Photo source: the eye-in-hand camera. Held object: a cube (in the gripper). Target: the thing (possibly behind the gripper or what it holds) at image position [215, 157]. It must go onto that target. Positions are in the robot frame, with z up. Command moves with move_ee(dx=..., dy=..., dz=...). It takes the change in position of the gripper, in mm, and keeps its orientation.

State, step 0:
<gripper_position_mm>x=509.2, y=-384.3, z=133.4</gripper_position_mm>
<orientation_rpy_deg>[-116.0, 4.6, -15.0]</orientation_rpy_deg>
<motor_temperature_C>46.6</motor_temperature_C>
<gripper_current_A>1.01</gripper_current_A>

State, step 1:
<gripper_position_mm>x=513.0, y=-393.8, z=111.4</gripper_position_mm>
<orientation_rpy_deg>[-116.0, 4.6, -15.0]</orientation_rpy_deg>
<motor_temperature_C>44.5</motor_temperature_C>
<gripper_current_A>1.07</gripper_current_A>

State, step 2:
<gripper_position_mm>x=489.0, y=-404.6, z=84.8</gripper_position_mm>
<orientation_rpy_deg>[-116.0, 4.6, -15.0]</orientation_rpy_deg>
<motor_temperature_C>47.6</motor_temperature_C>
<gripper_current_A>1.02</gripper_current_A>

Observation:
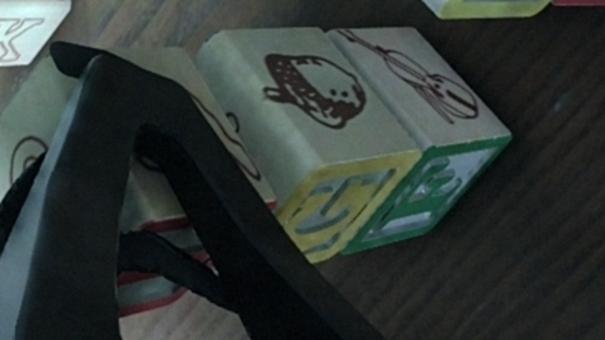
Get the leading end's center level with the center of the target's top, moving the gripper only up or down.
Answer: move_ee(dx=0.0, dy=0.0, dz=-6.6)

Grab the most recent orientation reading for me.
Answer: [-116.0, 4.6, -15.0]
